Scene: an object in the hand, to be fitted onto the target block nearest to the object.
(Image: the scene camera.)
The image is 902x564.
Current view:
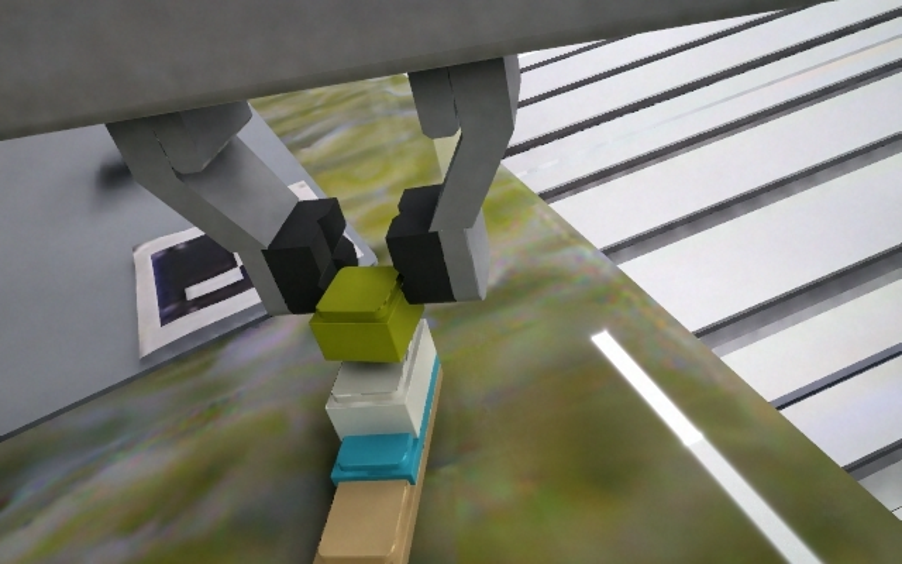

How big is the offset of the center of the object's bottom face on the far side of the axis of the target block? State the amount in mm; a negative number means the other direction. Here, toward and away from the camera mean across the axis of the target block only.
2
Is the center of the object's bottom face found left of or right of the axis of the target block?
right
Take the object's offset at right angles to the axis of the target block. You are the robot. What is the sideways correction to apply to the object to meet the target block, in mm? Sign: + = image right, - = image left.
-2 mm
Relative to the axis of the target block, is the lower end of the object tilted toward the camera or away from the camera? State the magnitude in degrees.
away, 1 deg
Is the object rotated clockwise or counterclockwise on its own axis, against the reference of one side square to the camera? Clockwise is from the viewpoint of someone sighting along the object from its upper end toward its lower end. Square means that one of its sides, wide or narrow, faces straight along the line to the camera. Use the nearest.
clockwise
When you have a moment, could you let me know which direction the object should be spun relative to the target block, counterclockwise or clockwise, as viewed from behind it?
Counterclockwise
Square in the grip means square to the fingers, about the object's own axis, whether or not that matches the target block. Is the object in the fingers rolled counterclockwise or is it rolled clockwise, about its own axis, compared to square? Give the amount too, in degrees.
clockwise, 7 deg
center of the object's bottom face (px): [376, 333]
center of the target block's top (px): [375, 353]
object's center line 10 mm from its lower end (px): [362, 293]
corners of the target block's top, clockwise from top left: [356, 320], [418, 315], [398, 392], [327, 396]
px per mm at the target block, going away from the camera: 3.2
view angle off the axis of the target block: 52 deg
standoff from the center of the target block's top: 3 mm
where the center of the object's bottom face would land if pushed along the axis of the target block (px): [381, 345]
